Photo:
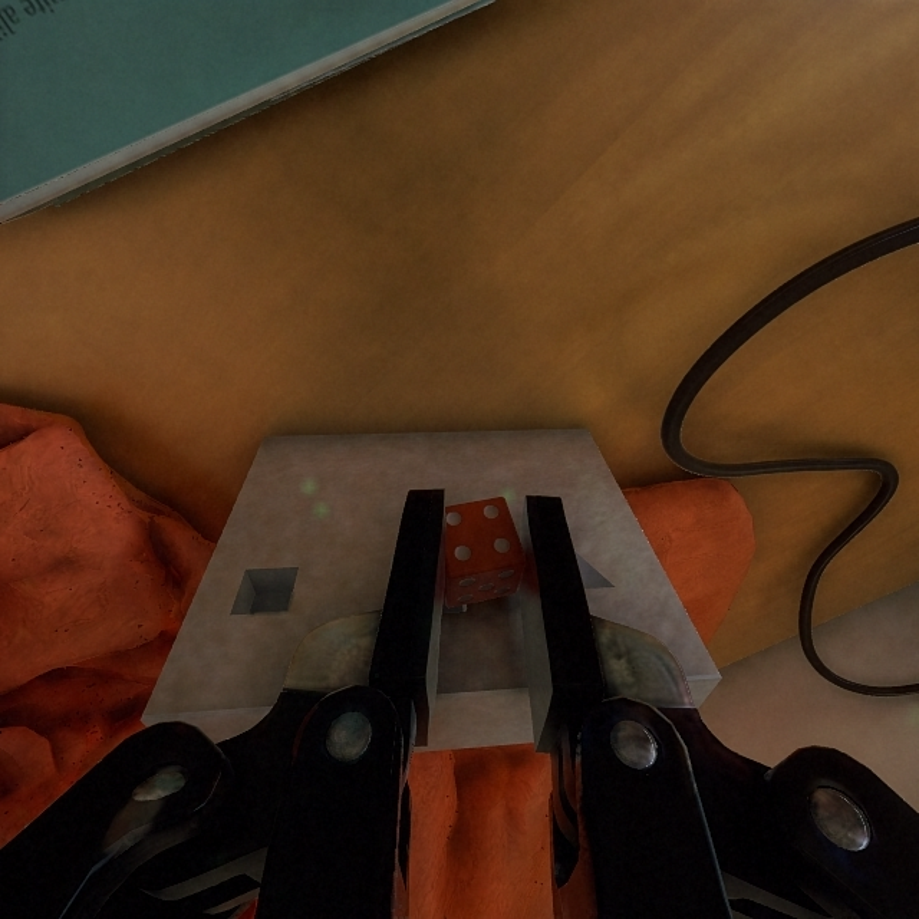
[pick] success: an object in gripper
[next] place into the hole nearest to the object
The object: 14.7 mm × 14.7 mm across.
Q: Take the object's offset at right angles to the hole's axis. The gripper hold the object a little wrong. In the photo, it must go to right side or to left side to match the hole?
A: Left side
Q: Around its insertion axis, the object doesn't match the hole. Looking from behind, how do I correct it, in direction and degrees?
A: Clockwise by 9°
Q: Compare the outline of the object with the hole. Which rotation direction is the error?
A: Counterclockwise
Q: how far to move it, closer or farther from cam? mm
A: farther, 1.4 mm
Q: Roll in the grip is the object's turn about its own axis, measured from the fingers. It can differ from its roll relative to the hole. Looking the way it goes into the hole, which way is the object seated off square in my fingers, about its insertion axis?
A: Counterclockwise
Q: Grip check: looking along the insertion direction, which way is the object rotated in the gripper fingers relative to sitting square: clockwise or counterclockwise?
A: Counterclockwise
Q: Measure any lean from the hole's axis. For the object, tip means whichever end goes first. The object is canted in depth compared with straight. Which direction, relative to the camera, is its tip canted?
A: Away from the camera
